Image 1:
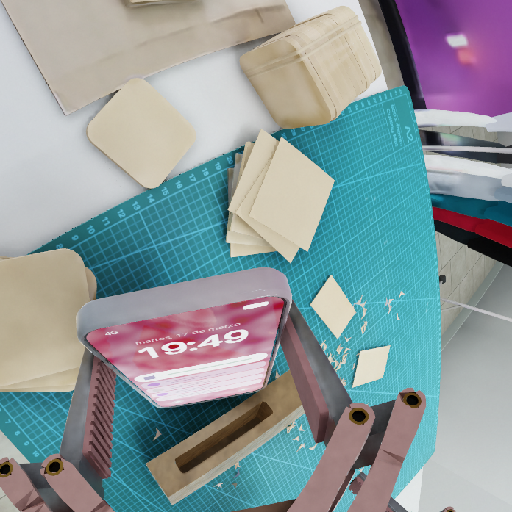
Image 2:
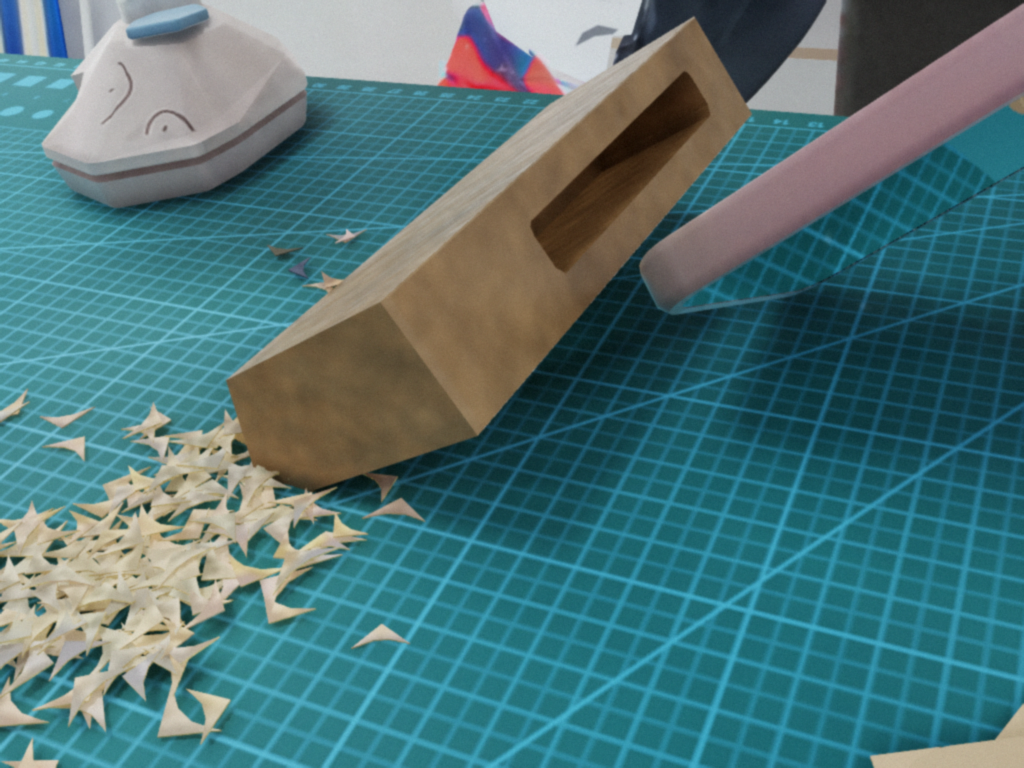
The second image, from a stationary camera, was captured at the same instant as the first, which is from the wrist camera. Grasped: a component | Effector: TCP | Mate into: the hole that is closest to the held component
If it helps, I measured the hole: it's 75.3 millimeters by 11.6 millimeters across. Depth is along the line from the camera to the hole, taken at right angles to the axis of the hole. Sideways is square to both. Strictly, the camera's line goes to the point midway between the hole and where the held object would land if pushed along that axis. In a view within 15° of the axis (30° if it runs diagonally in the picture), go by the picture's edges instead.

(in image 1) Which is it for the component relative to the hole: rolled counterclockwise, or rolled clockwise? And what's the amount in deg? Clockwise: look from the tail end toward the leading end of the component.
25° clockwise
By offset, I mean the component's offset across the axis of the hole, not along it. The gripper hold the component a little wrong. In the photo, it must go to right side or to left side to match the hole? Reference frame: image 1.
Right side
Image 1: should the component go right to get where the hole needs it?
yes
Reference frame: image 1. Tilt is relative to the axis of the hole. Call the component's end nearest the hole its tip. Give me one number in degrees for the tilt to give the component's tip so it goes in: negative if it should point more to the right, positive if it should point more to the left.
+4°
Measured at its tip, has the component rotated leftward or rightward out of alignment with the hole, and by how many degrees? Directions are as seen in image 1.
Rightward, 4°
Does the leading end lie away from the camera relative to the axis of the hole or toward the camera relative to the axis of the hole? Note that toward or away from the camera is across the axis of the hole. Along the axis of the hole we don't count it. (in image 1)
Away
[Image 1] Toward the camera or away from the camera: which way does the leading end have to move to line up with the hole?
Toward
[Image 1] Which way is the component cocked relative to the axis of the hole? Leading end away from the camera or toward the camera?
Away
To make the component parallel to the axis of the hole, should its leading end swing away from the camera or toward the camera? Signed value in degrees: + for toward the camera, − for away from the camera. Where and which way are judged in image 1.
12
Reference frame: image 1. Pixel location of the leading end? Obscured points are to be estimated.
(210, 393)
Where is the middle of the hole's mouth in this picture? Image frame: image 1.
(225, 436)
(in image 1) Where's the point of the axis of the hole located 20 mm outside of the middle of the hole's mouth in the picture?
(227, 427)
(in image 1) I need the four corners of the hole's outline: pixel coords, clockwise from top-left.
(172, 460), (264, 400), (274, 412), (182, 474)
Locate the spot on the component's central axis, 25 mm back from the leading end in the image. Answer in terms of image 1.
(207, 385)
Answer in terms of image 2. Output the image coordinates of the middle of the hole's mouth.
(630, 162)
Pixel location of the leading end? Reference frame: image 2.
(718, 285)
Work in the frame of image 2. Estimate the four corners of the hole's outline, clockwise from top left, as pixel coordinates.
(527, 225), (686, 68), (712, 112), (562, 277)
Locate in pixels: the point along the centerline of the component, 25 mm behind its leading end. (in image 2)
(824, 221)
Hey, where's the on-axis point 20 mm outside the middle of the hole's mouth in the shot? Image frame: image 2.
(708, 121)
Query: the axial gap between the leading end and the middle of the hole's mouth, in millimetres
7.5
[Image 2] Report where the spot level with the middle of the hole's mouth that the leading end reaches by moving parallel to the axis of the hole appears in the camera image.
(689, 296)
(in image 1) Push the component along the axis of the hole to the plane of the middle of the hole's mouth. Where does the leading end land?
(210, 397)
